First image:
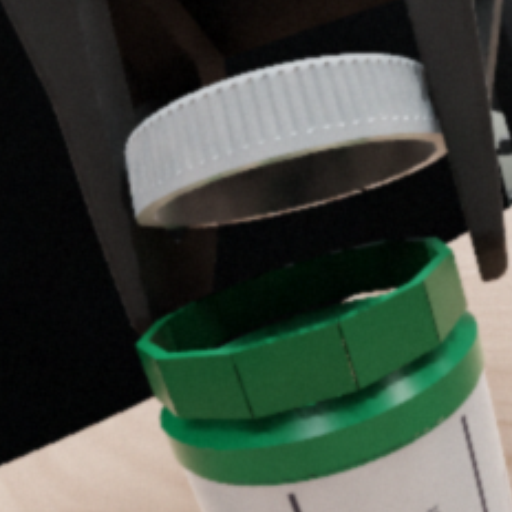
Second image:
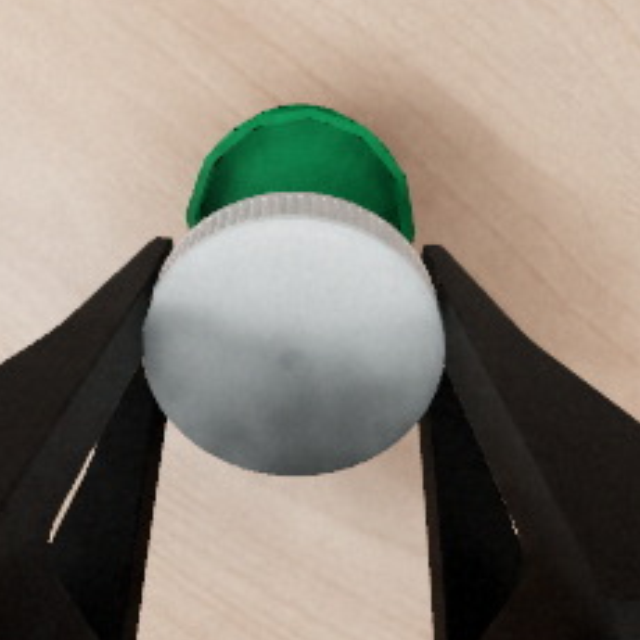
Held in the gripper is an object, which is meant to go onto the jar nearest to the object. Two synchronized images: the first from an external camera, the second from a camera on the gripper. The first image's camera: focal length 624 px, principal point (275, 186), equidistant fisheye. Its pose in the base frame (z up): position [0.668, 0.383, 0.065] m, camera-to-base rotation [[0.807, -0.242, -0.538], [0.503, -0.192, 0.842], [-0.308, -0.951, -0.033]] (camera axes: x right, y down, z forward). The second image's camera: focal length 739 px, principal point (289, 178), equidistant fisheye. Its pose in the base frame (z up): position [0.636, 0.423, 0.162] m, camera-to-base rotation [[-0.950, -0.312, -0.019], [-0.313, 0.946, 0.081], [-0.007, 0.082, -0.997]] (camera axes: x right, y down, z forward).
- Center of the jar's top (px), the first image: (292, 289)
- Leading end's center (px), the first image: (296, 187)
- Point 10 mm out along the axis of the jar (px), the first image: (263, 201)
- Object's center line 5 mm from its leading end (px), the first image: (287, 150)
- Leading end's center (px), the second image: (294, 328)
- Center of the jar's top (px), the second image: (300, 225)
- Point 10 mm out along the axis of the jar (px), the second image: (300, 235)
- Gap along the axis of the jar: 9.7 mm
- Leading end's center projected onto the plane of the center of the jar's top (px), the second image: (294, 311)
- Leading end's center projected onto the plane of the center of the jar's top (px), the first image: (319, 259)
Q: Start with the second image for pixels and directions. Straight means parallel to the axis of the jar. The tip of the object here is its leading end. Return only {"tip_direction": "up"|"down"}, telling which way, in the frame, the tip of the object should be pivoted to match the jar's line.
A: {"tip_direction": "down"}
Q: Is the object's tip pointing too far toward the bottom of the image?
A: No
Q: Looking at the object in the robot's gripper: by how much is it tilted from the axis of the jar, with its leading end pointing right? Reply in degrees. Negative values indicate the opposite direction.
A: 1.1
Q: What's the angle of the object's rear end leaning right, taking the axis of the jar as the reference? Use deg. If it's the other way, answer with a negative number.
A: -1.1
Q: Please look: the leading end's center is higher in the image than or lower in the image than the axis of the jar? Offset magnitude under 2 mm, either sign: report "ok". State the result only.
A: Lower
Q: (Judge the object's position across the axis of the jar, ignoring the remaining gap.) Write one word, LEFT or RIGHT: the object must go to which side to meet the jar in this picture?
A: RIGHT
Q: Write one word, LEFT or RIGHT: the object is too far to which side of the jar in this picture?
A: LEFT
